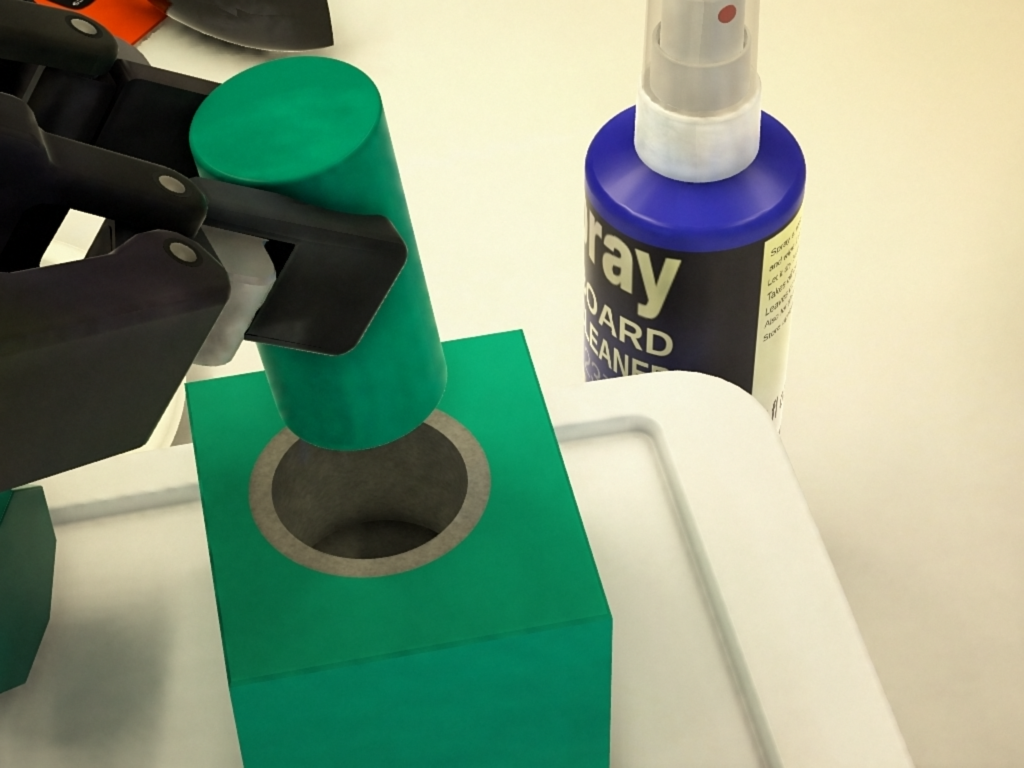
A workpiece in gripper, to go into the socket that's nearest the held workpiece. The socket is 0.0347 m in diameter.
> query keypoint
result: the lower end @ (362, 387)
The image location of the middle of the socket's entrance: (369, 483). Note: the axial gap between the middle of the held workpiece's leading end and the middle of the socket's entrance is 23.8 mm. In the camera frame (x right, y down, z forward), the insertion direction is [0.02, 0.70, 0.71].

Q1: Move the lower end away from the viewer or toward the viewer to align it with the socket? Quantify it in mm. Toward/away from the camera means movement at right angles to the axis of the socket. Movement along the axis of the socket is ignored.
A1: Toward, 0.5 mm
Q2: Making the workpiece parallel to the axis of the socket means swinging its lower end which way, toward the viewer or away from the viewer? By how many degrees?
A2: Toward, 1 degree
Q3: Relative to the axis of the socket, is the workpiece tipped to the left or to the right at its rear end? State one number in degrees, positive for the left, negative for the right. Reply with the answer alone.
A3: 7
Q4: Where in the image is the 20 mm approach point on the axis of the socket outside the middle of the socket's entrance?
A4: (361, 405)
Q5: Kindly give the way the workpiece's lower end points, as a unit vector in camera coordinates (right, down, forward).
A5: [0.14, 0.67, 0.72]
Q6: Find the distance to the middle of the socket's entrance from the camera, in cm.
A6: 38.0 cm
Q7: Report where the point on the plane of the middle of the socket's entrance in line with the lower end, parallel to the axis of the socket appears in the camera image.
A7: (371, 481)
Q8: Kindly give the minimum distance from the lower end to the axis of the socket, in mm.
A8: 0.6 mm
